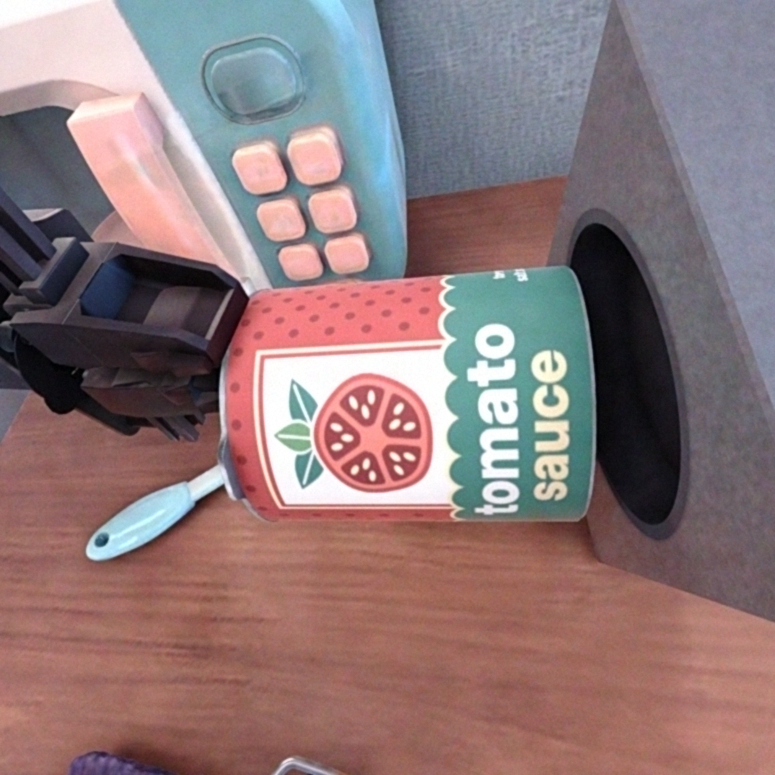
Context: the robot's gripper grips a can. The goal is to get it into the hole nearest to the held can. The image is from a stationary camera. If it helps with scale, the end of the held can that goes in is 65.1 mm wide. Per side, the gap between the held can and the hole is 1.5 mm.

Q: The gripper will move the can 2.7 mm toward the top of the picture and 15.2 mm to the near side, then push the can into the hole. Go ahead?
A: No. Swing the can's back end 8° toward the bottom of the picture and 2° to the near side, pivoting on its leading end. Then make that move, and slide it straight in.

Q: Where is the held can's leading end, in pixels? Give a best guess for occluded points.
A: (569, 392)

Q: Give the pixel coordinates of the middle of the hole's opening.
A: (610, 374)

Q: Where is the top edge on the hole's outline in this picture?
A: (580, 232)

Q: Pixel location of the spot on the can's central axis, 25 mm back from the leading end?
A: (472, 396)

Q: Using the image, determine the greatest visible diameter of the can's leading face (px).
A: 256

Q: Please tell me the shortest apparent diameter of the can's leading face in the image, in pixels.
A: 44

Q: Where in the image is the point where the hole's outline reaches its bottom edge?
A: (642, 521)

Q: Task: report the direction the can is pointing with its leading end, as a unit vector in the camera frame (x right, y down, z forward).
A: [0.98, -0.04, -0.18]

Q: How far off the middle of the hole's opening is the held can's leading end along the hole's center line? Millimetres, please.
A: 6.9 mm

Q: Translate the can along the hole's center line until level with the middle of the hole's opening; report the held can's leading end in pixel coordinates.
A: (596, 387)
